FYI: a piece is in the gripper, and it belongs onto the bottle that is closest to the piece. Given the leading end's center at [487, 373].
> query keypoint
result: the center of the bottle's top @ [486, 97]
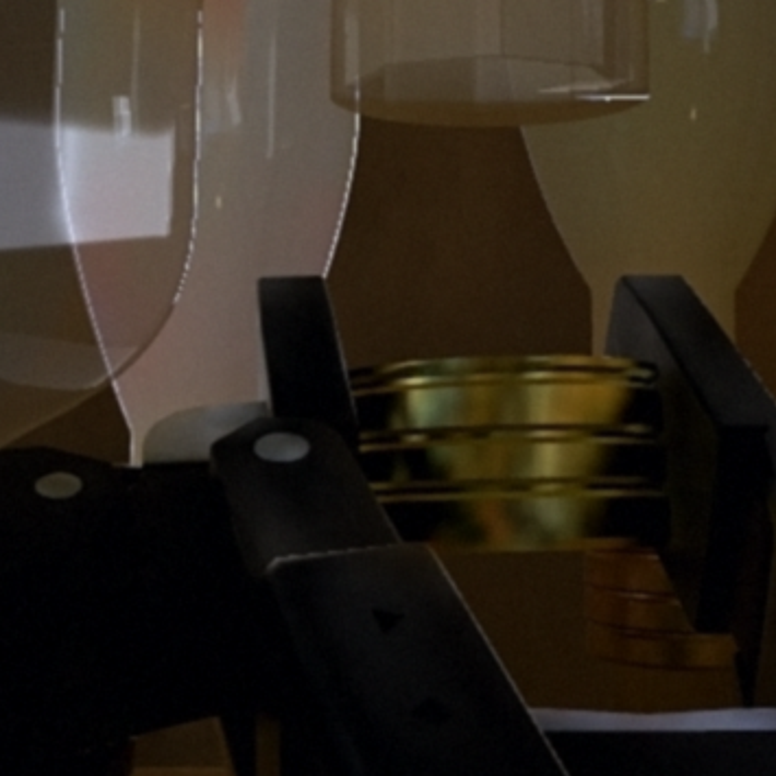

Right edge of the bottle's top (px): [649, 96]
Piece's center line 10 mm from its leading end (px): [493, 471]
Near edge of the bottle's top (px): [486, 61]
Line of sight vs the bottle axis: 78°
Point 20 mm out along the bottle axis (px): [485, 292]
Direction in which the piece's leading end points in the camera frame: [-0.02, -0.98, 0.22]
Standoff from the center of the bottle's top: 28.0 mm
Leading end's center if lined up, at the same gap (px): [485, 372]
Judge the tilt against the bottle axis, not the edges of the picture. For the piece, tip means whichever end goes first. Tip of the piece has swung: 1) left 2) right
1
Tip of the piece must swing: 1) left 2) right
2
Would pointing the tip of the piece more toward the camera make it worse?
No
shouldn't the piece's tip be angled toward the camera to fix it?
yes
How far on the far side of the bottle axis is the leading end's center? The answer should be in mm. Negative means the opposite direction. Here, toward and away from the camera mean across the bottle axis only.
4.9
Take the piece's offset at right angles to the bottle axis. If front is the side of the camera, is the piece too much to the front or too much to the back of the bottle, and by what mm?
Too much to the back, 4.9 mm.
